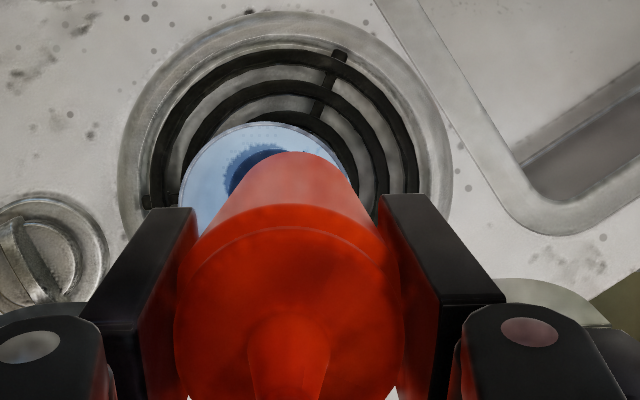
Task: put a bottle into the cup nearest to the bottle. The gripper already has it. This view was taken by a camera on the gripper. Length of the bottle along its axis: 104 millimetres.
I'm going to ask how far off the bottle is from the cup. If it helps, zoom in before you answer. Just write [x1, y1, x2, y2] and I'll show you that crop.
[50, 10, 440, 400]
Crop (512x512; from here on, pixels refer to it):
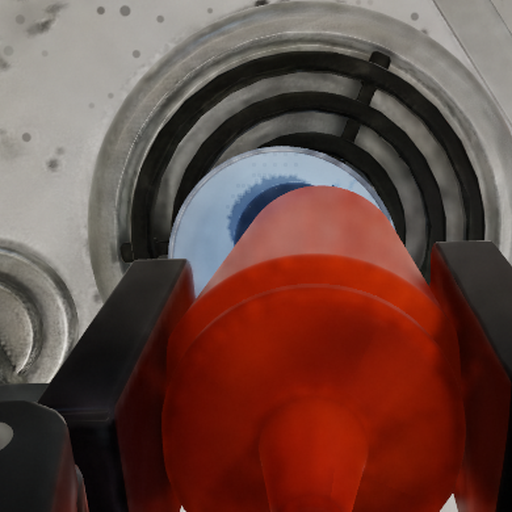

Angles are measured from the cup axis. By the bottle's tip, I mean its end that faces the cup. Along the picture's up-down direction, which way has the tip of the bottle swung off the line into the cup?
Upward

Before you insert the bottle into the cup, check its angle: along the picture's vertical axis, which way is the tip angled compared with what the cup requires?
Up

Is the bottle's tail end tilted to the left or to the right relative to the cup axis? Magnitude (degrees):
0°
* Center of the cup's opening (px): [284, 262]
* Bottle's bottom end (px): [321, 265]
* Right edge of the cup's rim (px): [395, 262]
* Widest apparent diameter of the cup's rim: 222 px
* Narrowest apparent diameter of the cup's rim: 218 px
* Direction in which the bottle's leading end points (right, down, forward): [-0.03, -0.17, 0.98]
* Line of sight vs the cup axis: 7°
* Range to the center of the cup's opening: 16.3 cm

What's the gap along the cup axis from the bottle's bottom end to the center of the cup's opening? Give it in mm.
Unclear from nearly end-on: roughly 0 to 7 mm. A side view would help.
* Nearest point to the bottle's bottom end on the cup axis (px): [284, 264]
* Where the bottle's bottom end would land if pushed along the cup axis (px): [321, 264]
